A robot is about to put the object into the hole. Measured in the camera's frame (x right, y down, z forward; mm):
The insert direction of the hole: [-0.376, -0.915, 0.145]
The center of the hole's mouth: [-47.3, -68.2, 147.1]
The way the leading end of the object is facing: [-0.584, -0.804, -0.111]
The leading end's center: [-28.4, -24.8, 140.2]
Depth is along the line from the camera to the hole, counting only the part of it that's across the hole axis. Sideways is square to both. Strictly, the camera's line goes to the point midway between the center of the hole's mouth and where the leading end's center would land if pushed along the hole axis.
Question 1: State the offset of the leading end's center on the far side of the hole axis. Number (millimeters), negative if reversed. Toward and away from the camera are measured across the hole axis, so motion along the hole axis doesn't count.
-0.1

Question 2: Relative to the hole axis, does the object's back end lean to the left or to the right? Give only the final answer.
Right

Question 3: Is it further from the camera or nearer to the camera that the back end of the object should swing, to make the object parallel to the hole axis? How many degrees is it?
13 degrees nearer

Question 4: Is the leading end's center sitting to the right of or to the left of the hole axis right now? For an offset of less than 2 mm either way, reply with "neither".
neither
